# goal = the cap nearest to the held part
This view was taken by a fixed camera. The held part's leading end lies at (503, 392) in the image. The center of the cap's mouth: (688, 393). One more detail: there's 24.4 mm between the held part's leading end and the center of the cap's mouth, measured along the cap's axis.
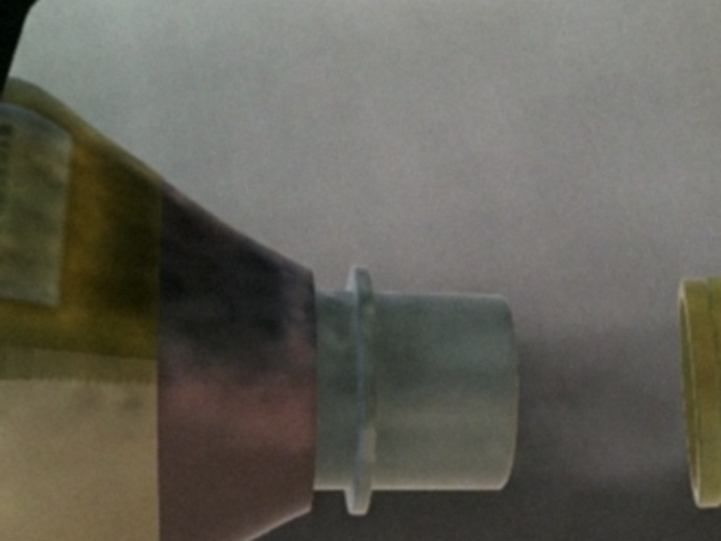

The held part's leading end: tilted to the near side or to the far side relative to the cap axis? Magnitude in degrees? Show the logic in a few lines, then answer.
If it were straight, the held part would be seen about 93° from end-on
It's seen about 81° from end-on
Its tail end leans 93 - 81 = 12° to the near side, so its leading end points to the far side
So: 12° to the far side
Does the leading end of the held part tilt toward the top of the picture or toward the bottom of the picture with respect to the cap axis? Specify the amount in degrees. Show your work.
Leading end at (503, 392)
50 mm back along its center line: (105, 387)
If it were straight, that would be at (119, 421)
The difference has a component of 33.9 px toward the top of the picture
At about 7.85 px/mm, that's 33.9 / 7.85 = 4.3 mm
Its tail end leans asin(4.3 / 50) = 5° that way, so its leading end points toward the bottom of the picture
So: 5° down
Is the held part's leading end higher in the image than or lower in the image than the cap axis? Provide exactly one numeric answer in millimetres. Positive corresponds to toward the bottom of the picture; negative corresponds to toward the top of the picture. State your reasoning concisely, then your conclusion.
Leading end at (503, 392), cap at (688, 393)
Gap along the axis ≈ 24.4 mm
Pushed straight in, it lands at (688, 378)
Its miss has a component of 14.9 px toward the top of the picture
Scale that way ≈ 7.57 px/mm
Offset = 14.9 / 7.57 = 2.0 mm
So: -2.0
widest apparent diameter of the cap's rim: 194 px
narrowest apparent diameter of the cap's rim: 11 px
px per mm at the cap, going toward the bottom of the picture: 7.5
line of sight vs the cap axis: 87°
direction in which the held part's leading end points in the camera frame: [0.97, 0.00, 0.24]
